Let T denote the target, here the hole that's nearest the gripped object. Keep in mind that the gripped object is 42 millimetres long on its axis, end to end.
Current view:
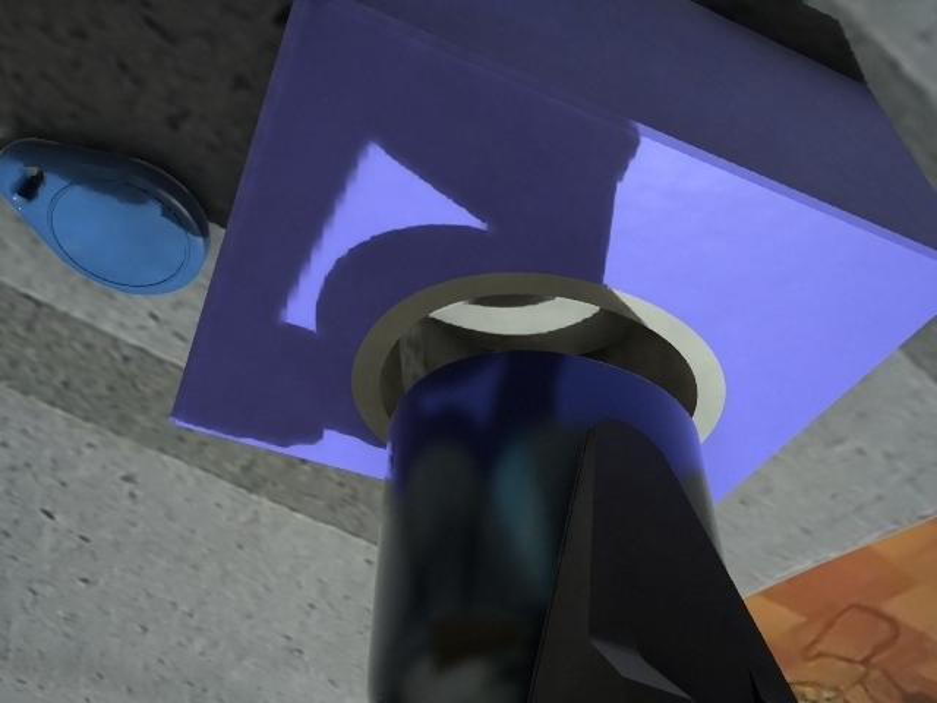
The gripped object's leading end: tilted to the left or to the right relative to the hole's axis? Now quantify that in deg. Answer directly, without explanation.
0 deg
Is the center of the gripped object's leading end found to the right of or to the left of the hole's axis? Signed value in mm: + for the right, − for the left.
0.3
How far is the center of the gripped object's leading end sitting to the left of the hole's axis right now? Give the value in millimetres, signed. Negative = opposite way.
-0.3
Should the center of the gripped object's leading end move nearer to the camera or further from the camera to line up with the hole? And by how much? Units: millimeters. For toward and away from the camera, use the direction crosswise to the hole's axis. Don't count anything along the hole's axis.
1.7 mm further
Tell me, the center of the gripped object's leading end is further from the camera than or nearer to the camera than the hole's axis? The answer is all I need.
nearer
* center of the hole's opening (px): (538, 400)
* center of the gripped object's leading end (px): (544, 447)
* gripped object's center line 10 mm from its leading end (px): (548, 518)
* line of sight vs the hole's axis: 49 deg
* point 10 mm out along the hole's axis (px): (542, 464)
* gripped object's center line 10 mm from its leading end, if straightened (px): (548, 519)
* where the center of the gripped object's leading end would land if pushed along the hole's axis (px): (540, 391)
